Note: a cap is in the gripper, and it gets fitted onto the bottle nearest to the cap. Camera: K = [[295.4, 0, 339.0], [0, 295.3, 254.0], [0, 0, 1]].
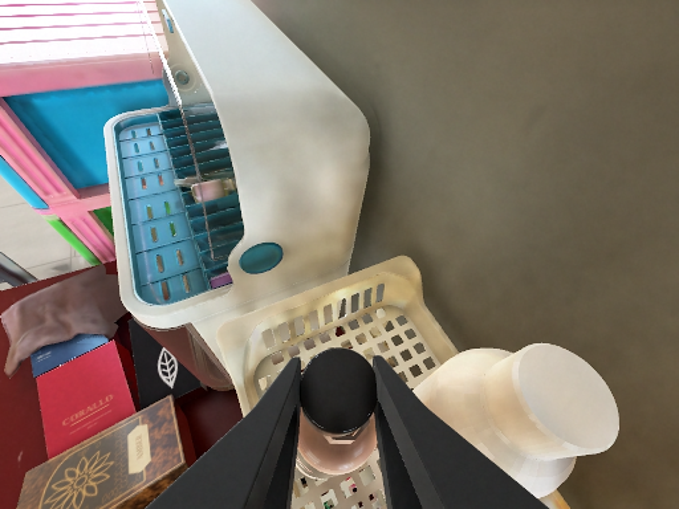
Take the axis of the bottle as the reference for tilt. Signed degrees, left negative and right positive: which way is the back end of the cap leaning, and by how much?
-4°

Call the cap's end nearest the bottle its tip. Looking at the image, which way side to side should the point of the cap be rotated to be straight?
Left

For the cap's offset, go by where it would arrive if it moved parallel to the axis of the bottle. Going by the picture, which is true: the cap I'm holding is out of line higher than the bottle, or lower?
higher

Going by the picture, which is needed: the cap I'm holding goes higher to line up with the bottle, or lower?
lower

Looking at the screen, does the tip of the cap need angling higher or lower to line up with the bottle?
Lower

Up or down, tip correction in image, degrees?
Down 4°

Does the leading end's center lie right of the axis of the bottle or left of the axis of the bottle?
Left

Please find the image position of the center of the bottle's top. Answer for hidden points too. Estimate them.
(344, 410)

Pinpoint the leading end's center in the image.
(335, 396)

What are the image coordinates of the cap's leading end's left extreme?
(300, 396)

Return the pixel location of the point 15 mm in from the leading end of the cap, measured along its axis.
(336, 390)

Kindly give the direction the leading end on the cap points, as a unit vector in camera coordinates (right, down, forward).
[-0.02, 0.54, 0.84]

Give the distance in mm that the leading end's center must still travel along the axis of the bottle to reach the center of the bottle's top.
Can't tell exactly from nearly end-on: probably 0 to 12 mm. A look from the side would help.

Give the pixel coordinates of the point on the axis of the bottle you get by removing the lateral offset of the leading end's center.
(346, 405)

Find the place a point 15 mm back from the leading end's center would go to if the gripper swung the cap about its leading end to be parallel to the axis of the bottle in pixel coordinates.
(338, 386)

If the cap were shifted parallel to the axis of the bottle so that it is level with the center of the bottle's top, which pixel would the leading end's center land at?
(333, 401)
